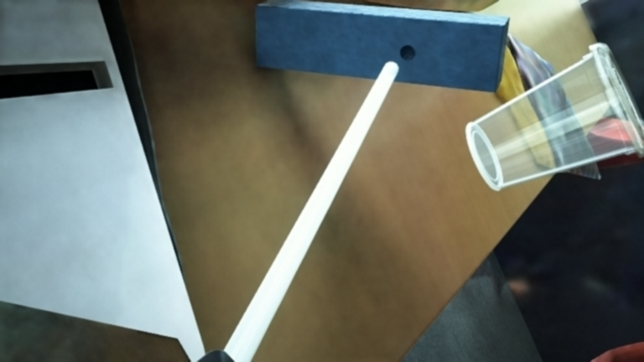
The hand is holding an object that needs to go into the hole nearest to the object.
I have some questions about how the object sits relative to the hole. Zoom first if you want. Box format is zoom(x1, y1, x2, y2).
zoom(340, 30, 440, 130)
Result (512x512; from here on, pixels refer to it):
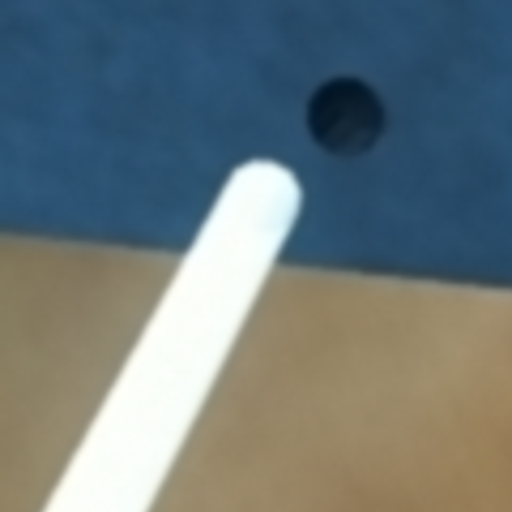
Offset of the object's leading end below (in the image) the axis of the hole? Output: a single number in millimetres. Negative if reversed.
0
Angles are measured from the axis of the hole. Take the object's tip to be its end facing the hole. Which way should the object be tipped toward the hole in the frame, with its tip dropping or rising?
dropping
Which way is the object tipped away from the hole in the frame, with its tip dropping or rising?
rising
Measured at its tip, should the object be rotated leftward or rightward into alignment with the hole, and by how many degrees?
Rightward, 3°
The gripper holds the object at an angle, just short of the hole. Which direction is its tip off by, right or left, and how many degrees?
Left, 3 degrees
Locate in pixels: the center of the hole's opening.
(345, 117)
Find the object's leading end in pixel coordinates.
(263, 197)
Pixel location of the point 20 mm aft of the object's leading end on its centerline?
(208, 301)
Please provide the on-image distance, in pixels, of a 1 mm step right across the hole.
11.6
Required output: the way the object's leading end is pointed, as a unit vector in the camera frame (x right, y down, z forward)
[0.28, -0.51, 0.81]
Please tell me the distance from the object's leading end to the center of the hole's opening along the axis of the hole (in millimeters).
28 mm
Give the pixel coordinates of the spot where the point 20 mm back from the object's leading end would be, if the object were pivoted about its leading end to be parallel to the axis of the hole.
(194, 260)
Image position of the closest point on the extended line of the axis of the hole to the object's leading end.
(262, 191)
